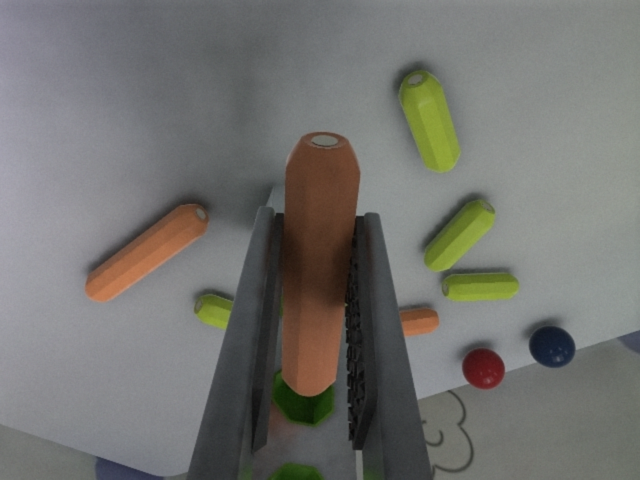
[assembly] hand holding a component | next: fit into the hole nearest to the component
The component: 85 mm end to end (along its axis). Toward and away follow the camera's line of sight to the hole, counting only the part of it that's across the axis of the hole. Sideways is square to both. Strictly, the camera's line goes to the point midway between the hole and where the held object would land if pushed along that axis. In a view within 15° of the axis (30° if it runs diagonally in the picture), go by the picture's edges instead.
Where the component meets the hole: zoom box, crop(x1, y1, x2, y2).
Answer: crop(240, 160, 530, 450)
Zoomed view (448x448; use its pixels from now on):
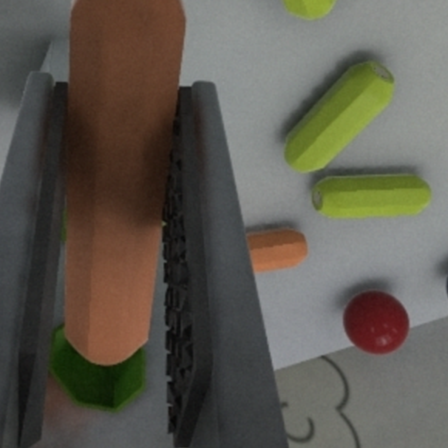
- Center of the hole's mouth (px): (98, 359)
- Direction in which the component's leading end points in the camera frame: [-0.06, 0.82, 0.57]
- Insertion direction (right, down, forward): [-0.36, 0.67, 0.64]
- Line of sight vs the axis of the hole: 33.1°
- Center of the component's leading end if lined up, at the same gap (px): (105, 350)
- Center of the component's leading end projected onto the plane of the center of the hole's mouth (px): (98, 352)
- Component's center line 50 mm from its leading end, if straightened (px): (207, 203)

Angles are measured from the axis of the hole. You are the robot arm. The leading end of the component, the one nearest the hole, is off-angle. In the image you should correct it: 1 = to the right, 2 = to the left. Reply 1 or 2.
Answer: 2

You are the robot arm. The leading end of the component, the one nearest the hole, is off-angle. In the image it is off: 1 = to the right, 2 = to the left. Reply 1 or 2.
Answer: 1

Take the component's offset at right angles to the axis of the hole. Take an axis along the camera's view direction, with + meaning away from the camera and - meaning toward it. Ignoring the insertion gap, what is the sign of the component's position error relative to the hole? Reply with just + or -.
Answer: +
